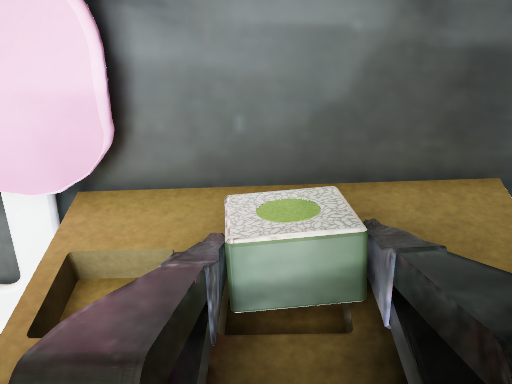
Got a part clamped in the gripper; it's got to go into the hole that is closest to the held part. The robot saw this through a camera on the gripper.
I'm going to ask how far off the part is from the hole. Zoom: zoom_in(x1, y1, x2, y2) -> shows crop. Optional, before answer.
zoom_in(130, 120, 380, 370)
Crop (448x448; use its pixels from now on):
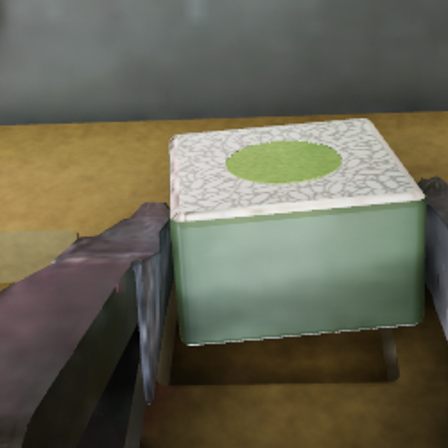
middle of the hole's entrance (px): (274, 297)
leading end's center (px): (287, 273)
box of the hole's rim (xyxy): [155, 222, 400, 386]
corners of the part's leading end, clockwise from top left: (174, 230), (372, 213), (426, 326), (181, 349)
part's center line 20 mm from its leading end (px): (284, 168)
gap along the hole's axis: 5.5 mm
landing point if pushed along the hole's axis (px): (288, 296)
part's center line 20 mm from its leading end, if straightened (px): (285, 181)
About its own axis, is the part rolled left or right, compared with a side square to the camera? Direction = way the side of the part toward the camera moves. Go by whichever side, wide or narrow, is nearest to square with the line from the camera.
right
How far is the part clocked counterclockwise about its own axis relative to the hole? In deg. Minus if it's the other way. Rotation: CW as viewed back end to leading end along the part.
+7
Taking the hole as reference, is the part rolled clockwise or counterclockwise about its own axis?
counterclockwise
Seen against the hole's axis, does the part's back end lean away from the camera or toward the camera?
away
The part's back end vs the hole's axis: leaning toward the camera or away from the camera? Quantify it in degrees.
away, 12 deg
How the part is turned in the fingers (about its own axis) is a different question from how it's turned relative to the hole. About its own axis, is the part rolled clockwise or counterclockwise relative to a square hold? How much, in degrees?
counterclockwise, 5 deg
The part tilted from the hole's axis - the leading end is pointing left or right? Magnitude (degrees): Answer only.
0 deg
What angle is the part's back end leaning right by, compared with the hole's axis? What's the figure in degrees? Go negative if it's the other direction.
0
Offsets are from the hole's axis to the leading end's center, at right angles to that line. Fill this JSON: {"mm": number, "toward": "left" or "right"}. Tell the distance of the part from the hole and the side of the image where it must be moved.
{"mm": 2.4, "toward": "left"}
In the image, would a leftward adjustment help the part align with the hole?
Yes
